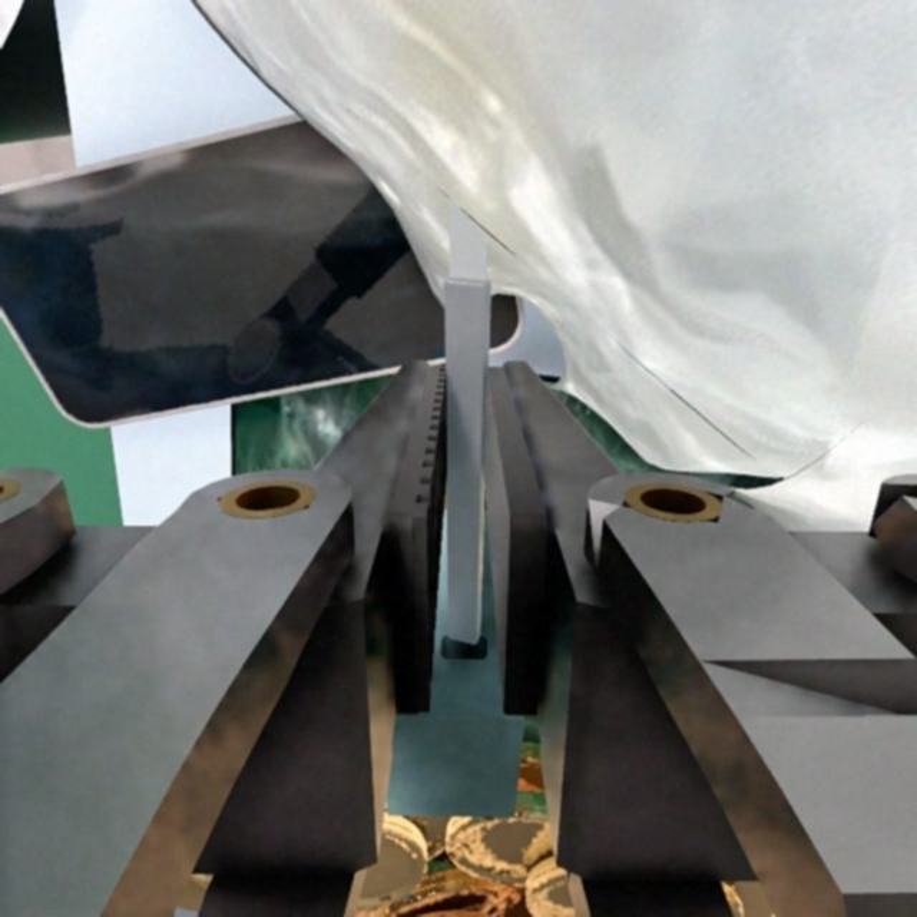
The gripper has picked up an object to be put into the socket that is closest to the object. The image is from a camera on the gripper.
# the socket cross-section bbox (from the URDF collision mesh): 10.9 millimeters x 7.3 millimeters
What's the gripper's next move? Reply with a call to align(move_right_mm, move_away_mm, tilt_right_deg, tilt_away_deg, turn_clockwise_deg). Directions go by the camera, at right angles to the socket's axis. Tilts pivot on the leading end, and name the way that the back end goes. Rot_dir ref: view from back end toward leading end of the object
align(0.1, 0.1, 0, 1, -17)
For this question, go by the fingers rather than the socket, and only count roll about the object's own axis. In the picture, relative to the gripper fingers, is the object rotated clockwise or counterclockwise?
It's rotated clockwise.
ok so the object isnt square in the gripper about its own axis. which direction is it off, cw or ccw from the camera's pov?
cw
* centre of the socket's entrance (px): (464, 646)
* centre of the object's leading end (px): (464, 637)
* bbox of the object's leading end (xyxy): [448, 629, 479, 645]
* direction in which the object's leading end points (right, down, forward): [0.00, 0.84, 0.54]
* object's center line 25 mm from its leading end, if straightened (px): (465, 553)
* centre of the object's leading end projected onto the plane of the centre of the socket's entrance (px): (463, 647)
